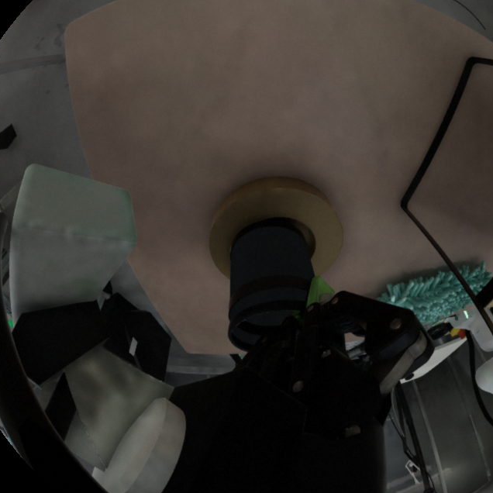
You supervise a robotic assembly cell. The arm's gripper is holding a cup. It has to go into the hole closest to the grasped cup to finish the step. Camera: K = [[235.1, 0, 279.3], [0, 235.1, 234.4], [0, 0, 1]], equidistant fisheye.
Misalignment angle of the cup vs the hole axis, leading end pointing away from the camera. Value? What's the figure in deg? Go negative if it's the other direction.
-1
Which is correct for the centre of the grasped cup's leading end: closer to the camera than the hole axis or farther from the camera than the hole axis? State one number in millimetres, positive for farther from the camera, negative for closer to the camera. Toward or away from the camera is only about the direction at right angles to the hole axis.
-3.7
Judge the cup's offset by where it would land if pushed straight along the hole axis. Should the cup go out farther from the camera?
Yes
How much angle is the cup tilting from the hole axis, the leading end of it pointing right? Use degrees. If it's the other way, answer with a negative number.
-1
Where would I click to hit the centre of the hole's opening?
(277, 249)
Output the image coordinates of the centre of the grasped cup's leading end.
(268, 250)
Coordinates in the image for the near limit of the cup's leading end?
(264, 219)
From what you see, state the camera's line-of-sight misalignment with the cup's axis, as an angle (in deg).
43
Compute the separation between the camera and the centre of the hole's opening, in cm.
25.1 cm
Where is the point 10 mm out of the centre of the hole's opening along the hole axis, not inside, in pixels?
(278, 256)
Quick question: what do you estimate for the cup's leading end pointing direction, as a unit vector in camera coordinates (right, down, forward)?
[-0.12, -0.63, 0.77]
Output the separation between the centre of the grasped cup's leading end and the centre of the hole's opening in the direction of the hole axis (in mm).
4.2
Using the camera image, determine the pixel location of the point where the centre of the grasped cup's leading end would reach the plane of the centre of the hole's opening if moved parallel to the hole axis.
(268, 248)
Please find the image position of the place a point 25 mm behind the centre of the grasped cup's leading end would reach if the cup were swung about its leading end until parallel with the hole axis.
(270, 268)
